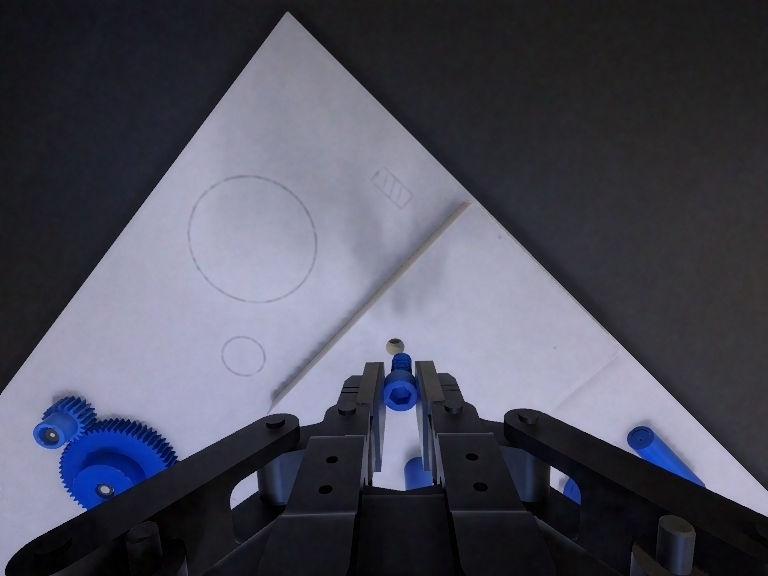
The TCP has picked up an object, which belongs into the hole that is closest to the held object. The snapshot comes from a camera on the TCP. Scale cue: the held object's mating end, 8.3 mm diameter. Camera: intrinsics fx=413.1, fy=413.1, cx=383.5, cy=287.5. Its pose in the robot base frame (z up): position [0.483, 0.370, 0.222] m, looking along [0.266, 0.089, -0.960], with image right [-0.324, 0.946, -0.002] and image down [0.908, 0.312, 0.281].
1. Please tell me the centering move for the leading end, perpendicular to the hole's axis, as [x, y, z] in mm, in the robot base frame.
[6.5, -0.1, 0.0]
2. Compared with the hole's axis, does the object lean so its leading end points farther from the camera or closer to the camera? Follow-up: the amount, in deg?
Farther, 1°
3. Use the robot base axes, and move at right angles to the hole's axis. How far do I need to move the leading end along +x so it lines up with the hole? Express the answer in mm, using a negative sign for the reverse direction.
6.5
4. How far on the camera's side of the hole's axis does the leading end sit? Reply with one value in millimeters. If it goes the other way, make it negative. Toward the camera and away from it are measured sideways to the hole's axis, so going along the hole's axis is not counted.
5.9
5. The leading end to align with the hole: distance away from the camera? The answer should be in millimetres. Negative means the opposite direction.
5.9
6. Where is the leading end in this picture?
x=401, y=361
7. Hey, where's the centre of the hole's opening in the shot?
x=395, y=347
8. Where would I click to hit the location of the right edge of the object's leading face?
x=411, y=360
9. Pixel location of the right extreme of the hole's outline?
x=404, y=346
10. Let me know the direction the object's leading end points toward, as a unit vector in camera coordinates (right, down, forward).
[0.07, -0.28, 0.96]
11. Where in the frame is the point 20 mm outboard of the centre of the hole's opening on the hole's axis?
x=396, y=366
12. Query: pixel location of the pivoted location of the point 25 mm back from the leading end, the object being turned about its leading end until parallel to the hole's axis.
x=404, y=392
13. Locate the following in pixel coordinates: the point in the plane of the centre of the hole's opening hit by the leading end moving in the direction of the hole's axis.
x=399, y=335
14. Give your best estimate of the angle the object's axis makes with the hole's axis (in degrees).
4°
